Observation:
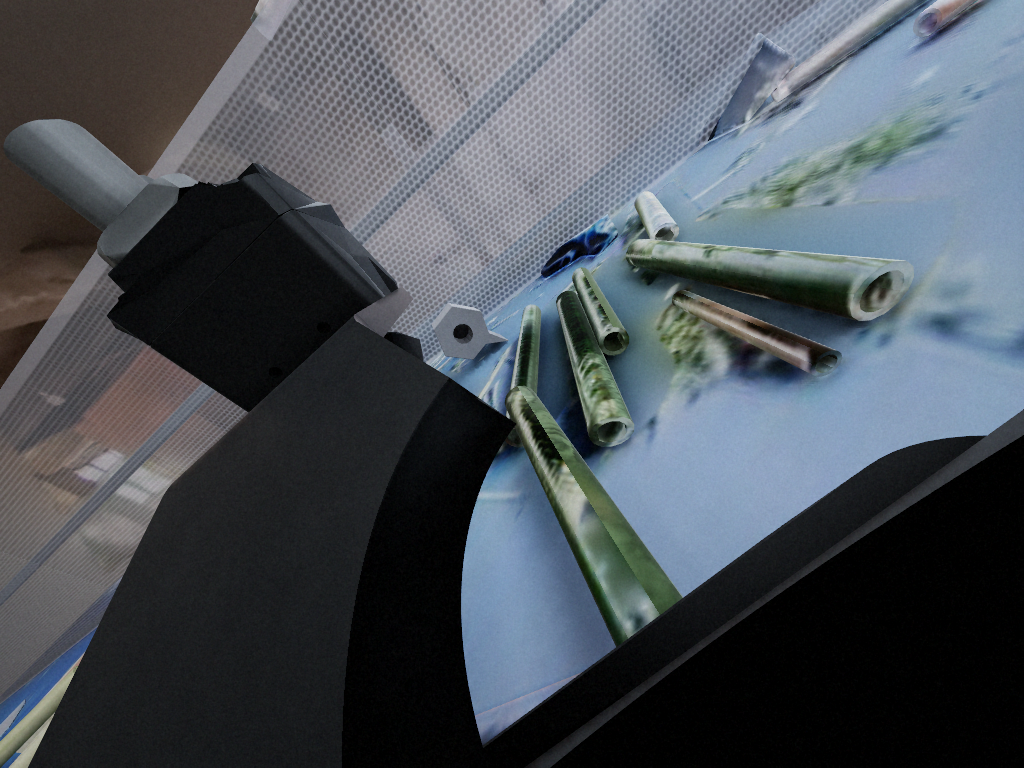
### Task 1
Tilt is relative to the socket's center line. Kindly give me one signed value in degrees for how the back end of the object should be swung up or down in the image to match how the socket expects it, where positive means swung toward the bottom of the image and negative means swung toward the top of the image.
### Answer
-2.9°

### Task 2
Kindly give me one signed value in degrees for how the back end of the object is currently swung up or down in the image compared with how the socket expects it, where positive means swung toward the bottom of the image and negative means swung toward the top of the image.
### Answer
+2.9°

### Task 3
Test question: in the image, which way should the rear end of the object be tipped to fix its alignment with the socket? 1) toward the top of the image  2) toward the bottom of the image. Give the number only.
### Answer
1

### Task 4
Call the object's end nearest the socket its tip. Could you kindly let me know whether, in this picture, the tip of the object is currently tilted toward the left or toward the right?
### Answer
The tip is tilted toward the right.

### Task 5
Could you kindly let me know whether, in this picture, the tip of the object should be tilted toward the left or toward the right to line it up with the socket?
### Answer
The tip should be tilted toward the left.

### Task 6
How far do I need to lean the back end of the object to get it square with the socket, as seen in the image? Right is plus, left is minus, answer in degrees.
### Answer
3.9°

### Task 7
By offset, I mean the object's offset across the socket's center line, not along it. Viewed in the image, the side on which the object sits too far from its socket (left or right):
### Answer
Right

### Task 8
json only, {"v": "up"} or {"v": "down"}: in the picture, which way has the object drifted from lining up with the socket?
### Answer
{"v": "down"}

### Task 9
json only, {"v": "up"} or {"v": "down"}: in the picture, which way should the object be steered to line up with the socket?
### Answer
{"v": "up"}

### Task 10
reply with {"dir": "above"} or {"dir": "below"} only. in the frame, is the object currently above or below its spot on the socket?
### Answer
{"dir": "below"}
